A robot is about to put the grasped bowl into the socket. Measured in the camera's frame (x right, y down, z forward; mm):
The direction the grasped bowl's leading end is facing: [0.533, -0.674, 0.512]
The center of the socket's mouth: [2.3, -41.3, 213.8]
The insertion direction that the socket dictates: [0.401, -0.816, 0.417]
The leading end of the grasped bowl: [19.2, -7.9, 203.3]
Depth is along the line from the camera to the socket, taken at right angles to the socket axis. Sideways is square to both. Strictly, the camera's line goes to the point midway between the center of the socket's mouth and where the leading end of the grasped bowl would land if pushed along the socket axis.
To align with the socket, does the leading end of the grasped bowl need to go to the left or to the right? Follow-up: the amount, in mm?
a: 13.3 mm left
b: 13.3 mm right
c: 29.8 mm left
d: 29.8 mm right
c
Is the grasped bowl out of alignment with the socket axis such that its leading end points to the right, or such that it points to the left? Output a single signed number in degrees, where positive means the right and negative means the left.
10.5
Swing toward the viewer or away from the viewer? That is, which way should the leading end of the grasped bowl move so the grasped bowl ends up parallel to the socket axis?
toward
